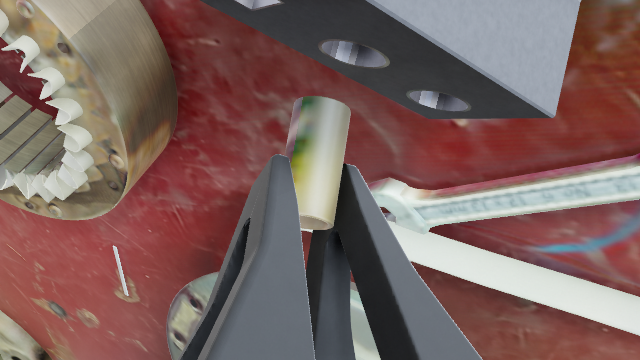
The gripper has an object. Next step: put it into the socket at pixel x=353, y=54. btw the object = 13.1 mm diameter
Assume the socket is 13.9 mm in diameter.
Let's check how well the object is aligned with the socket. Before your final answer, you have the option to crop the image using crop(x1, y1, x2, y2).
crop(210, 10, 460, 260)
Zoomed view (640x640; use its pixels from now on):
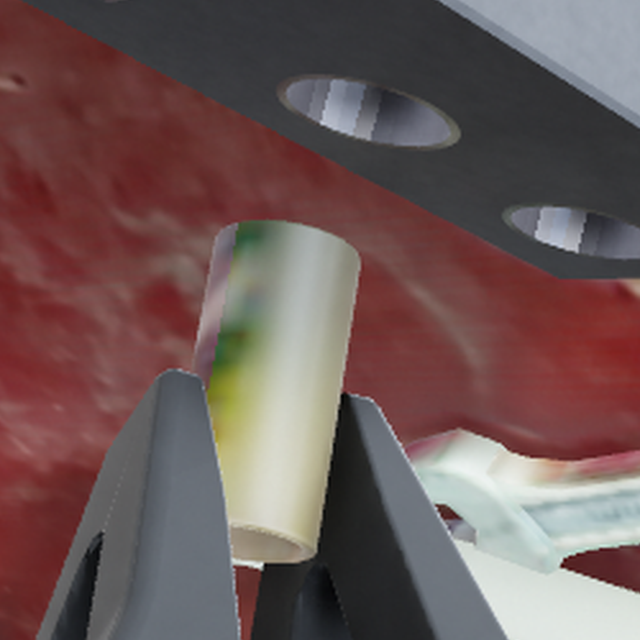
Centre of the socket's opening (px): (367, 113)
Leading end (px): (287, 251)
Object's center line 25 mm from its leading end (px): (242, 519)
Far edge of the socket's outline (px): (360, 138)
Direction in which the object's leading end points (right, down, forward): [0.15, -0.94, 0.29]
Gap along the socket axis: 10.1 mm
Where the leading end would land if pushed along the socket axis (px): (316, 145)
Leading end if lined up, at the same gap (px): (337, 228)
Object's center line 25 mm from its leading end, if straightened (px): (215, 521)
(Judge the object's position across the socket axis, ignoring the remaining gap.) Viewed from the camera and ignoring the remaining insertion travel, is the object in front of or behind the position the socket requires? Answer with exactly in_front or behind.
behind
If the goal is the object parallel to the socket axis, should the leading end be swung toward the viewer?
Yes
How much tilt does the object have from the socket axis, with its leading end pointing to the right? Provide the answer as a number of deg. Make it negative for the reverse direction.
-5
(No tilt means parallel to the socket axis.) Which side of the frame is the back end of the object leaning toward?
Right
